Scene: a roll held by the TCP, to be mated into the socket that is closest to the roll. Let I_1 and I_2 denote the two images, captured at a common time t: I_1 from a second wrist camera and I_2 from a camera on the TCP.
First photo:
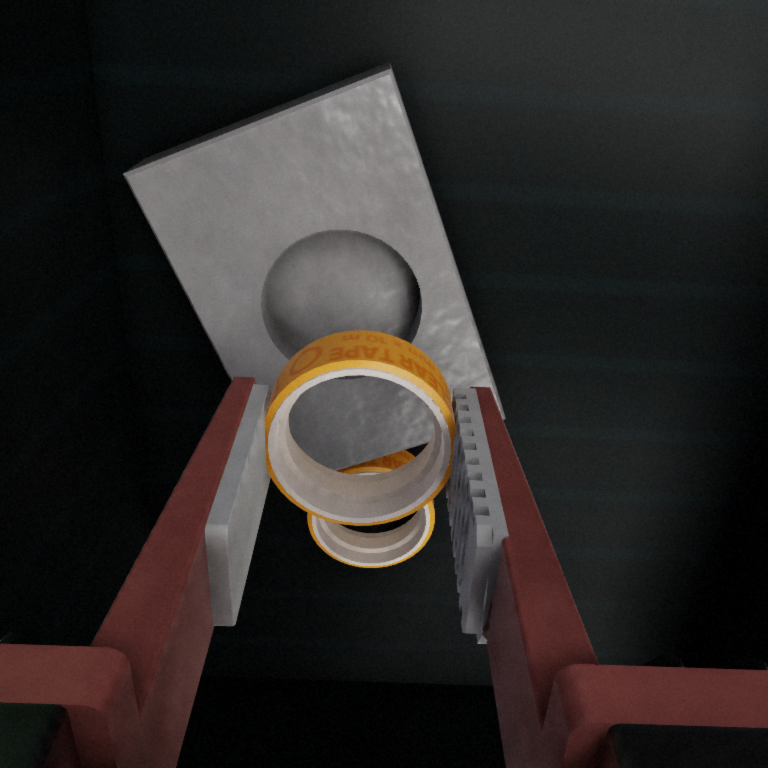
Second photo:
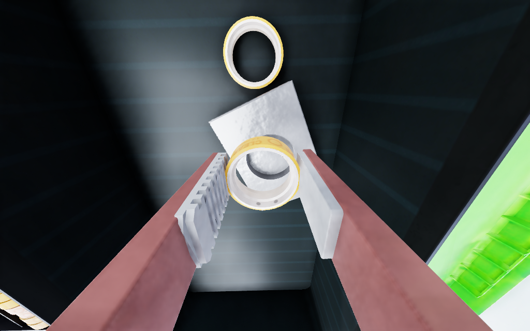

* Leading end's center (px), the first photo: [361, 411]
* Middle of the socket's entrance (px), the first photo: [341, 308]
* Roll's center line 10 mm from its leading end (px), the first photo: [360, 439]
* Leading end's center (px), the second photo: [262, 167]
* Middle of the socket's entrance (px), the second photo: [270, 158]
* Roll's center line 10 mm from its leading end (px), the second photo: [262, 177]
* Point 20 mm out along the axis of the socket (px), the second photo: [272, 171]
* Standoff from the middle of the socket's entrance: 3.07 cm
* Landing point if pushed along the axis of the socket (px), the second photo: [262, 147]
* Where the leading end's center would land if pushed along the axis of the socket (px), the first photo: [364, 343]

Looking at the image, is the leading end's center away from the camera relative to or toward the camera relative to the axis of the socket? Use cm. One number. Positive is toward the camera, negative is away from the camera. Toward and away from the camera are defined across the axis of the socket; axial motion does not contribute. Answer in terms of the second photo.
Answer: 0.85

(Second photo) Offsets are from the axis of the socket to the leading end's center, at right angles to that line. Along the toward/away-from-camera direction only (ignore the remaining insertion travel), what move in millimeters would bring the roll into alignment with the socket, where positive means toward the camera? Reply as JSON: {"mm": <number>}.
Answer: {"mm": -8.5}

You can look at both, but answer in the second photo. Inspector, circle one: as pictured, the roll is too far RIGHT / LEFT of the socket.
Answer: Left

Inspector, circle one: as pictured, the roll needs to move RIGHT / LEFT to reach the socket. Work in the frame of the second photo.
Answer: Right

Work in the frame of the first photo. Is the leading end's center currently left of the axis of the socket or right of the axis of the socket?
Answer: Right
